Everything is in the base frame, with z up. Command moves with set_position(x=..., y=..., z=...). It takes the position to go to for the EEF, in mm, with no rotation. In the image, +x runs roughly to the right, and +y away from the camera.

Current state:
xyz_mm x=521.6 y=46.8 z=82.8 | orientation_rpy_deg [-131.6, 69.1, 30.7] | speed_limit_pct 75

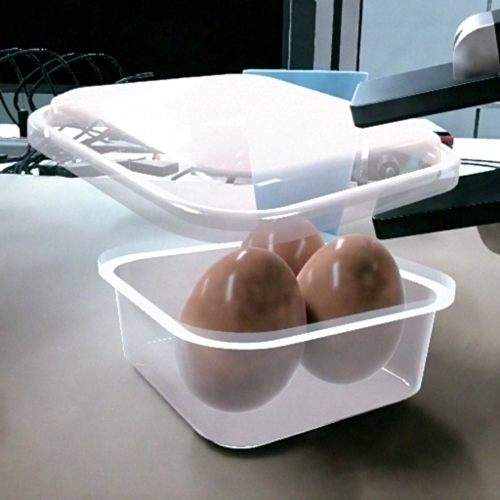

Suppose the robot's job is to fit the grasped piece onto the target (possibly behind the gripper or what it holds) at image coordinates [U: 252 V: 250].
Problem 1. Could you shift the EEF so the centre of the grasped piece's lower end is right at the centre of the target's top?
set_position(x=525.2, y=50.4, z=52.2)
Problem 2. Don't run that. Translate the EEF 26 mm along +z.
set_position(x=521.6, y=46.8, z=108.8)
